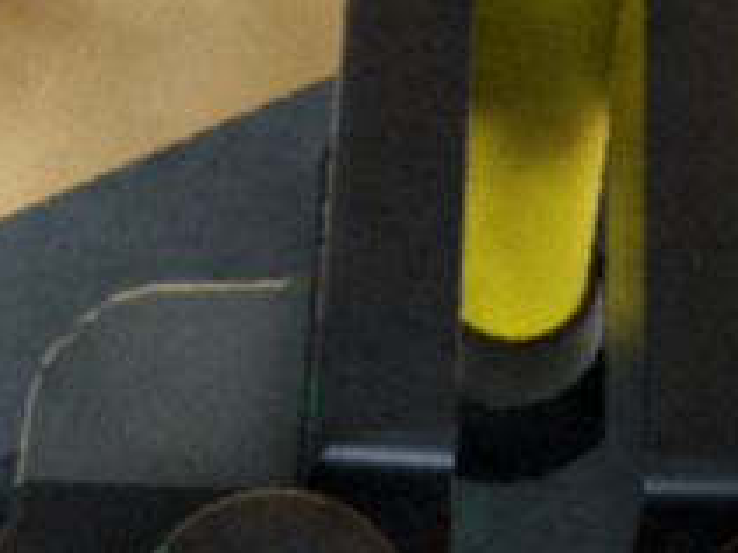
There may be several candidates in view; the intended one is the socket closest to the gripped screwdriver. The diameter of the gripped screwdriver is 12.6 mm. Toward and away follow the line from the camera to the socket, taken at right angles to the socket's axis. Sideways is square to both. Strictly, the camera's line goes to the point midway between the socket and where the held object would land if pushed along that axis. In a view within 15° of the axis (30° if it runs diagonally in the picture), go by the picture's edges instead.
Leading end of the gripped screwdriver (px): (506, 330)
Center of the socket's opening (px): (507, 350)
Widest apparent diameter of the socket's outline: 276 px
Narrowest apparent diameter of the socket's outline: 251 px
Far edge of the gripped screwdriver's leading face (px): (471, 254)
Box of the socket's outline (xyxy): [374, 225, 644, 483]
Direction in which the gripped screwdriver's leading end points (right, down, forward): [-0.03, 0.60, 0.80]
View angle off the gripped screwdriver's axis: 26 deg
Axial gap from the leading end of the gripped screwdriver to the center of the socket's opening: 3 mm
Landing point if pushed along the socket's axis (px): (514, 348)

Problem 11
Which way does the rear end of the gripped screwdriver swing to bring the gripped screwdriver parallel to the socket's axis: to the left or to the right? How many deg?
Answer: Left, 13 deg
